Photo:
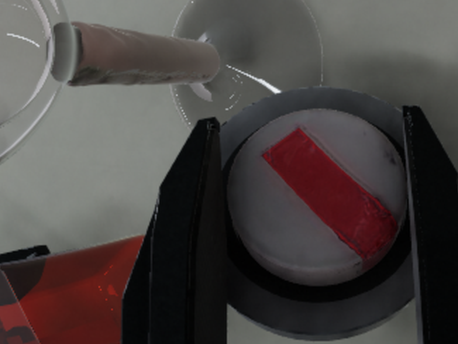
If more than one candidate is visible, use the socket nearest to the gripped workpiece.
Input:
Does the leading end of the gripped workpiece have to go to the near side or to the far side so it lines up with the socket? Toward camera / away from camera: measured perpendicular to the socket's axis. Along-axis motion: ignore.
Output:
far side
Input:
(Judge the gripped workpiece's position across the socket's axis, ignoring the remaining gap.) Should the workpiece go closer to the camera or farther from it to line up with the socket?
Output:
Farther
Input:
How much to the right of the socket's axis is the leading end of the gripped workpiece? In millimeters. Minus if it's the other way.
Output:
0
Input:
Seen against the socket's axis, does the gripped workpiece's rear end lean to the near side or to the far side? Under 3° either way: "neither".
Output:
neither
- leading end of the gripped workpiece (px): (318, 206)
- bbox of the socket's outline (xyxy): [230, 124, 406, 285]
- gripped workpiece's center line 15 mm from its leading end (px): (316, 184)
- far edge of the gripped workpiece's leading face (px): (314, 132)
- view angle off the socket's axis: 18°
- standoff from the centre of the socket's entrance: 3 mm
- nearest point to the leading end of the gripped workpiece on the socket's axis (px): (318, 198)
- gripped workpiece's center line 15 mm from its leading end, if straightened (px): (317, 185)
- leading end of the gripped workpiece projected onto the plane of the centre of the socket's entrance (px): (319, 209)
